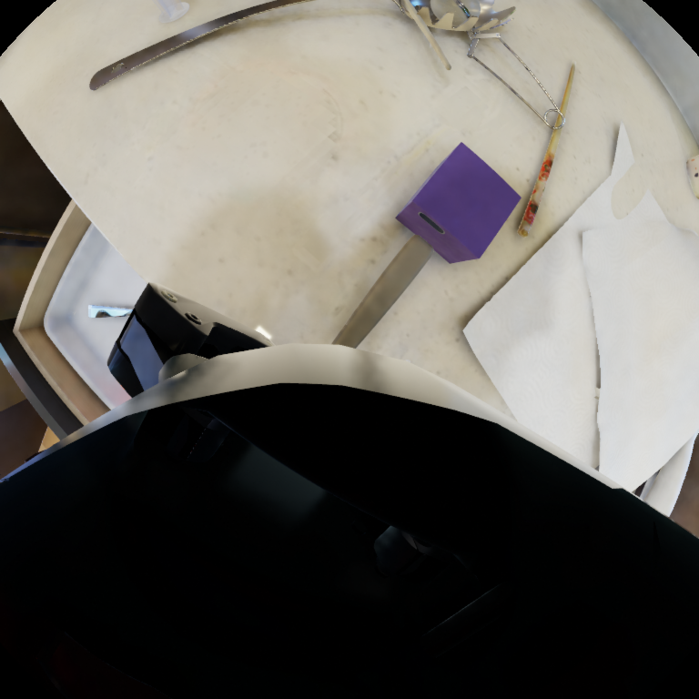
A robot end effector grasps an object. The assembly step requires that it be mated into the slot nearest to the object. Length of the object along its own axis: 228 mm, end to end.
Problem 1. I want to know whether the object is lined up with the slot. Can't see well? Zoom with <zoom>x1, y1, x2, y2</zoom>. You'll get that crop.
<zoom>380, 200, 500, 320</zoom>
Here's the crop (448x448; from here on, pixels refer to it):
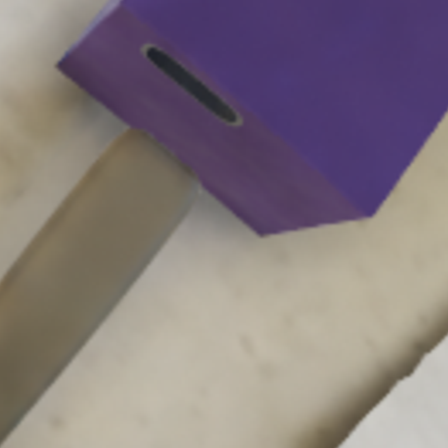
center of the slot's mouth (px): [192, 85]
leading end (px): [169, 151]
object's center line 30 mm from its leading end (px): [38, 317]
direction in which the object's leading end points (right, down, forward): [0.61, -0.78, -0.16]
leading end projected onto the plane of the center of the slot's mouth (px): [210, 99]

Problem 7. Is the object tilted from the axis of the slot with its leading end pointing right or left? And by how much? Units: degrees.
right, 1°
